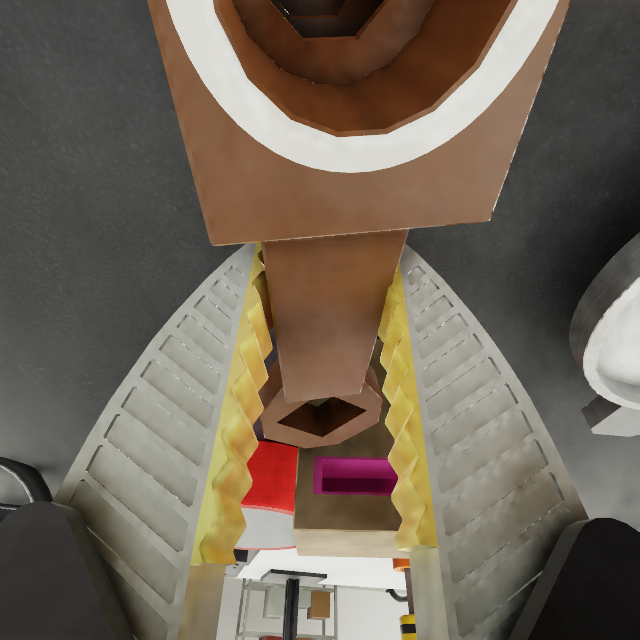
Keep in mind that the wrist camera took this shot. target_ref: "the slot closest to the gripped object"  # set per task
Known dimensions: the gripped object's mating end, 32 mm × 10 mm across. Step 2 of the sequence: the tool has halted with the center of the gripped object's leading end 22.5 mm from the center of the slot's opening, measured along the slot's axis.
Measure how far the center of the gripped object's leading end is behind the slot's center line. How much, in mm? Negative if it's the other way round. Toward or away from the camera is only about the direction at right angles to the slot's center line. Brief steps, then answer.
Leading end at x=319, y=431, slot at x=369, y=475
Gap along the axis ≈ 22.5 mm
Pushed straight in, it lands at x=320, y=461
Its miss has a component of 6.8 px away from the viewer
Scale that way ≈ 2.88 px/mm
Offset = 6.8 / 2.88 = 2.4 mm
Answer: 2.4
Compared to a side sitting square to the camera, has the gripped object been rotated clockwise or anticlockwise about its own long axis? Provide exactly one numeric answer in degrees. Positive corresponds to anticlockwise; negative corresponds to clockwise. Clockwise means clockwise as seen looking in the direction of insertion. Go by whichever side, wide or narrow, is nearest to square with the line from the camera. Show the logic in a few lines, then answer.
Across its leading end, its midline runs from x=298, y=434 to x=341, y=428
Square to the camera, that would run from x=298, y=431 to x=341, y=430
So it's rolled about 8° anticlockwise
Answer: 8
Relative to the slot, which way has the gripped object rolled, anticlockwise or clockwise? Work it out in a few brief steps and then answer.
Across its leading end, its midline runs from x=298, y=434 to x=341, y=428
Matched to the slot, that would run from x=298, y=430 to x=341, y=431
So it's rolled about 10° anticlockwise
Answer: Anticlockwise
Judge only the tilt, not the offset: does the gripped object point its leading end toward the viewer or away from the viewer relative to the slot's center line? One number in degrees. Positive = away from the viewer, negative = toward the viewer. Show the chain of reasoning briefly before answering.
If it were straight, the gripped object would be seen about 27° from end-on
It's seen about 27° from end-on
Its tail end leans 27 - 27 = 0°
Answer: 0
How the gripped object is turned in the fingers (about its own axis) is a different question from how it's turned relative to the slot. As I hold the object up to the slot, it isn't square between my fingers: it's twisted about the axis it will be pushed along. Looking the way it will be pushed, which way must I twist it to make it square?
Clockwise
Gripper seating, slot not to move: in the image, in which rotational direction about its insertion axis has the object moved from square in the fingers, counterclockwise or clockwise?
Counterclockwise
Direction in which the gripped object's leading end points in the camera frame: [0.00, 0.68, 0.73]
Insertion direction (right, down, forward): [0.01, 0.69, 0.73]
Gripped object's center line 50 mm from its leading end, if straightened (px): x=318, y=318
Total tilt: 0°
